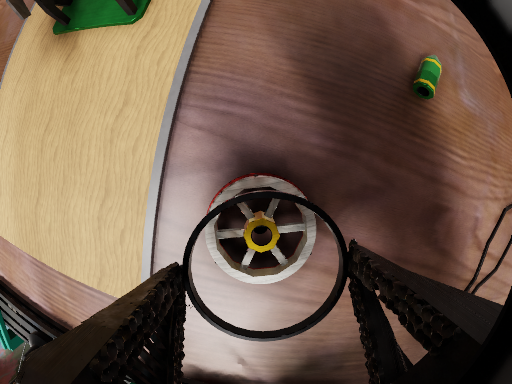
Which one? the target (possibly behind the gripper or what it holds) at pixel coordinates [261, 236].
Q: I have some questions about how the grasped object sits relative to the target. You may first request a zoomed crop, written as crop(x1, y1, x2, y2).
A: crop(140, 120, 370, 350)
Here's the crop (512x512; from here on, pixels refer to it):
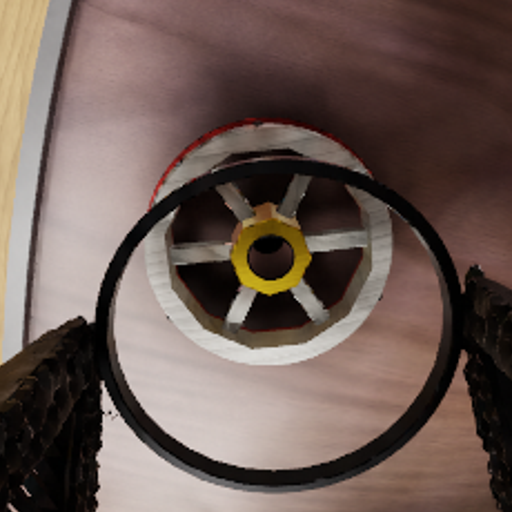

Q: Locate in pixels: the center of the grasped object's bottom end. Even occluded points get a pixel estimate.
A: (281, 338)

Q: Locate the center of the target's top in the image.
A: (271, 258)

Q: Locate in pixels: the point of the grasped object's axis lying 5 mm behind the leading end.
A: (283, 349)

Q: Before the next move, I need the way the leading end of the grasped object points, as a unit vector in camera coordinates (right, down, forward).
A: [-0.02, -0.08, 1.00]

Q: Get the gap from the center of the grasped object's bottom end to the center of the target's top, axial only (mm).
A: 29.7

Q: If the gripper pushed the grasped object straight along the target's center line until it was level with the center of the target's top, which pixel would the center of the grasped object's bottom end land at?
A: (273, 290)

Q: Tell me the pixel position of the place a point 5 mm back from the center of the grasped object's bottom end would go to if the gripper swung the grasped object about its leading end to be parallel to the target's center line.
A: (283, 349)

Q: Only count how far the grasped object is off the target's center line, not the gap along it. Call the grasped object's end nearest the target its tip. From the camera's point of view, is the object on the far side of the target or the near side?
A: The far side

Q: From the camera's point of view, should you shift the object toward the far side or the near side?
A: The near side

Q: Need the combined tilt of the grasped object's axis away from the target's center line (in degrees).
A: 0
